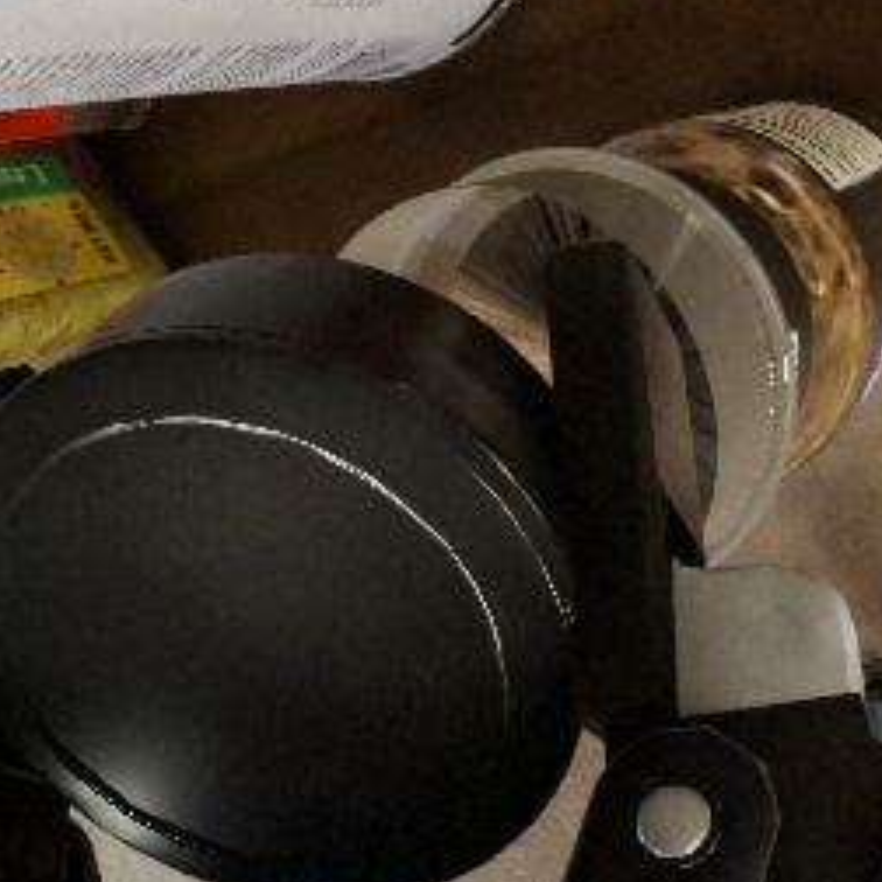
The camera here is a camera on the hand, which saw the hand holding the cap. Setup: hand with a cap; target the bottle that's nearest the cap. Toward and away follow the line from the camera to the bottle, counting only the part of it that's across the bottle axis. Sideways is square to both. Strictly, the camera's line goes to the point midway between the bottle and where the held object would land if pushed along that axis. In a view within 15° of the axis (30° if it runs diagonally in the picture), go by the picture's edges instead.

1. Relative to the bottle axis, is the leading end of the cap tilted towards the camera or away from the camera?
Away

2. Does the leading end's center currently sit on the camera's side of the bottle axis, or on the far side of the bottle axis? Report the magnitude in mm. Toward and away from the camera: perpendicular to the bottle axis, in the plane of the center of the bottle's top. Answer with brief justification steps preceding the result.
Leading end at [311, 538], bottle at [563, 385]
Gap along the axis ≈ 41.6 mm
Pushed straight on, it lands at [531, 415]
Its miss has a component of 43.5 px away from the camera
Scale that way ≈ 7.78 px/mm
Offset = 43.5 / 7.78 = 5.6 mm
=> 5.6 mm to the far side

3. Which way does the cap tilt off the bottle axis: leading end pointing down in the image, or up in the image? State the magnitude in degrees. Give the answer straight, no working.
17° up

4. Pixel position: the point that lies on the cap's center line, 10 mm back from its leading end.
[273, 599]

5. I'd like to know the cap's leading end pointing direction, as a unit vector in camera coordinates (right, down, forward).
[0.32, -0.29, 0.90]

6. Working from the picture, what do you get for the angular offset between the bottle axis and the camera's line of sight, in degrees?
29

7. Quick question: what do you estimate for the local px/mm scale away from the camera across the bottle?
7.9

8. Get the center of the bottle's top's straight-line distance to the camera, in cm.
14.3 cm
